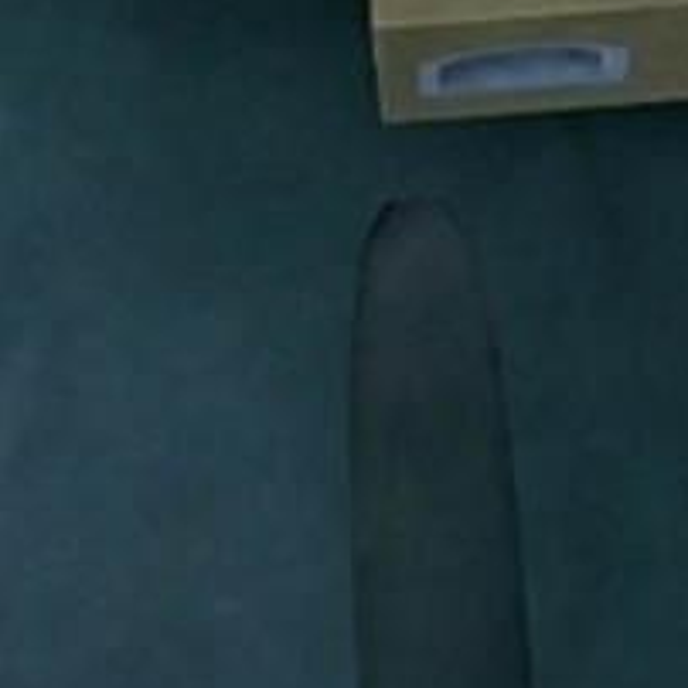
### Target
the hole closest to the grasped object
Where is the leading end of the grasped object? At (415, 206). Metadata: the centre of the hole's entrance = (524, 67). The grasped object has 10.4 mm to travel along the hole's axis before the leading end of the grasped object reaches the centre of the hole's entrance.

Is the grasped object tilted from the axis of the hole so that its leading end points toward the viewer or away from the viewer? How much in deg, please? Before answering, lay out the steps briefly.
If it were straight, the grasped object would be seen about 67° from end-on
It's seen about 49° from end-on
Its tail end leans 67 - 49 = 18° toward the viewer, so its leading end points away from the viewer
Final answer: away, 18°
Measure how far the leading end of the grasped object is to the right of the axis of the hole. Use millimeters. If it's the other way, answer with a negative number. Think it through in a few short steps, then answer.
Leading end at (415, 206), hole at (524, 67)
Gap along the axis ≈ 10.4 mm
Pushed straight in, it lands at (408, 88)
Its miss has a component of 117.6 px to the left
Scale that way ≈ 11.38 px/mm
Offset = 117.6 / 11.38 = 10.3 mm
Final answer: -10.3
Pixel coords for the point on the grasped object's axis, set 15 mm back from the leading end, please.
(425, 381)
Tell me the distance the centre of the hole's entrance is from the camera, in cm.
10.9 cm
